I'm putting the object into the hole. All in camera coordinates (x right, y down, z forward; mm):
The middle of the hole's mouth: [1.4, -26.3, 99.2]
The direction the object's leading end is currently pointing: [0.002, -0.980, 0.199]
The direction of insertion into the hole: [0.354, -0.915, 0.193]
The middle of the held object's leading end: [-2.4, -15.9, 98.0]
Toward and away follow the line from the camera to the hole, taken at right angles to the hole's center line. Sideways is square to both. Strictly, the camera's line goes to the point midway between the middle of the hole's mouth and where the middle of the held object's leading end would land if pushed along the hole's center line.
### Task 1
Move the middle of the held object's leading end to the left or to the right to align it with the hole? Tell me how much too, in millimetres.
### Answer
Left, 0.3 mm
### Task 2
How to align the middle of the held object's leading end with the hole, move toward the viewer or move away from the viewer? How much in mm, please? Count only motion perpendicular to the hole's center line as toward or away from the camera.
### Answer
Toward, 0.9 mm
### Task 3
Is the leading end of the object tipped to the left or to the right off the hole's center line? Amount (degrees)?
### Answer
Left, 20 degrees
